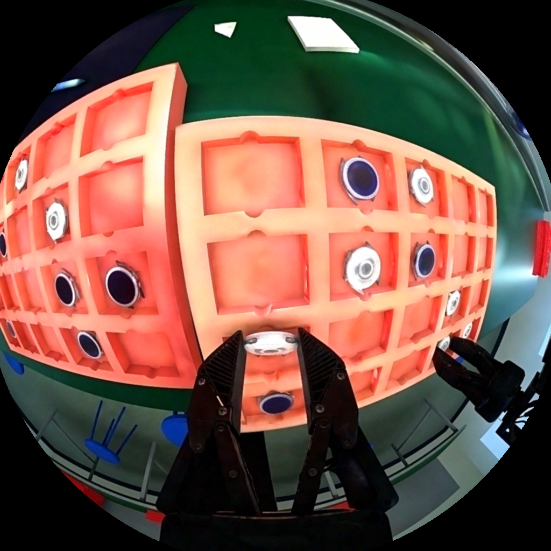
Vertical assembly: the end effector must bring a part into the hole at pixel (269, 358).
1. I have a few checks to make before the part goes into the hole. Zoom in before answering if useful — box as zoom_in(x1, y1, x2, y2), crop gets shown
zoom_in(150, 220, 350, 420)
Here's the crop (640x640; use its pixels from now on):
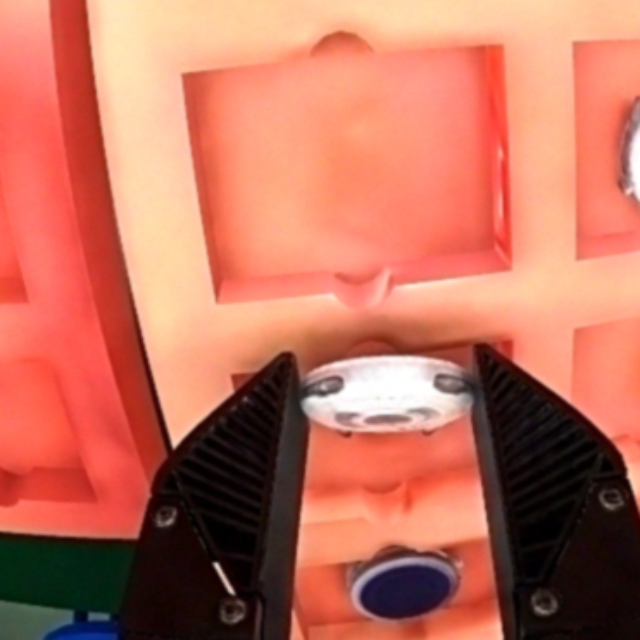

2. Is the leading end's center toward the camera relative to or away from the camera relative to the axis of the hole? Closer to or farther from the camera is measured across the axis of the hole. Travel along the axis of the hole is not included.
Toward

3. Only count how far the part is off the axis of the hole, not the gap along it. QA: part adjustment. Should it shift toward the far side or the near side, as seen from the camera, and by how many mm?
Far side, 33.5 mm

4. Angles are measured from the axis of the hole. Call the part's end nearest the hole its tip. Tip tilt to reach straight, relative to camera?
38° away from the camera.

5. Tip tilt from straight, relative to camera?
38° toward the camera.

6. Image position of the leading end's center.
[386, 380]

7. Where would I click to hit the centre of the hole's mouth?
[383, 441]

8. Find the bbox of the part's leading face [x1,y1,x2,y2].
[301, 350, 471, 403]

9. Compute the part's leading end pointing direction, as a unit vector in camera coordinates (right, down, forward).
[-0.04, -0.80, 0.59]

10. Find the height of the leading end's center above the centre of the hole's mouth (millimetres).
18.0 mm

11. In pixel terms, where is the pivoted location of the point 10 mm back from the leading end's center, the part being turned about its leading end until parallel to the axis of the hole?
[392, 402]

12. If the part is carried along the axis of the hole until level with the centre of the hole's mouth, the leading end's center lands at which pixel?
[377, 344]

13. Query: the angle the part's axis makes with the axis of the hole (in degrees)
39°
